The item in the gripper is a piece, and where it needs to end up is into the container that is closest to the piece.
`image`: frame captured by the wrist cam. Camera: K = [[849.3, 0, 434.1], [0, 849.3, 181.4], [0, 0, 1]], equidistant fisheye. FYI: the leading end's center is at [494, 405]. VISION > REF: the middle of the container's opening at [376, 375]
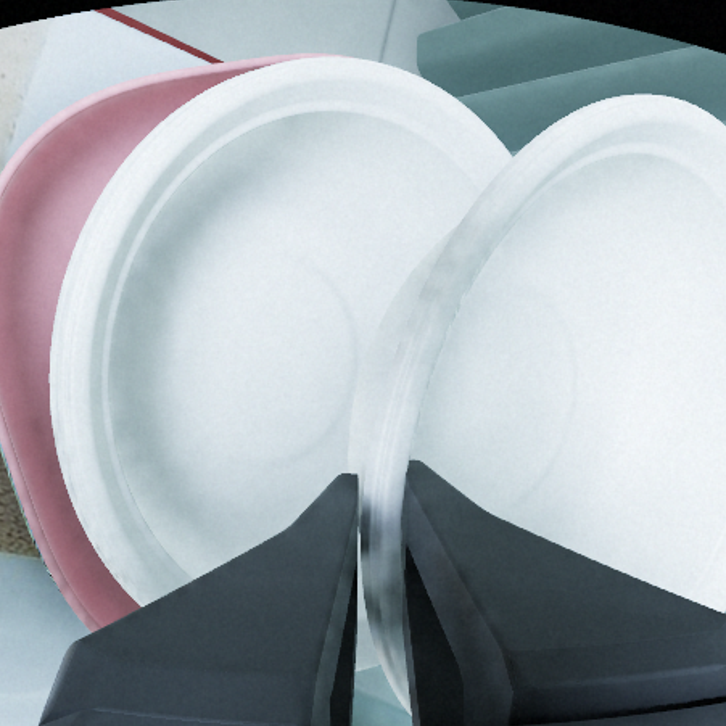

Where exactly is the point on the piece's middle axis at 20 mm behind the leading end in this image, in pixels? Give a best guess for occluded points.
[561, 425]
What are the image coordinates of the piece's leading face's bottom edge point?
[456, 566]
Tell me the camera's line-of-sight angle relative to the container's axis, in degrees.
39
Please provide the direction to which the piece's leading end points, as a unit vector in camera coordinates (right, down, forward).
[-0.67, -0.03, 0.74]
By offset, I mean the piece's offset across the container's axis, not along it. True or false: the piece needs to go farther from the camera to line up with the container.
False
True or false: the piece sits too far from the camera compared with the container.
True
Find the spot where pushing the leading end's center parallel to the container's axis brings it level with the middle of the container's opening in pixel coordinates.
[466, 402]
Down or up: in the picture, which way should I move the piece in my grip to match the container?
up
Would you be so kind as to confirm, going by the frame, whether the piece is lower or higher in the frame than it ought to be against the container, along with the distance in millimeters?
Lower, 3.3 mm
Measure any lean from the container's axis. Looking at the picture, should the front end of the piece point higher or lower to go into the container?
lower
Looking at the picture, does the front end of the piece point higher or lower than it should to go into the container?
higher
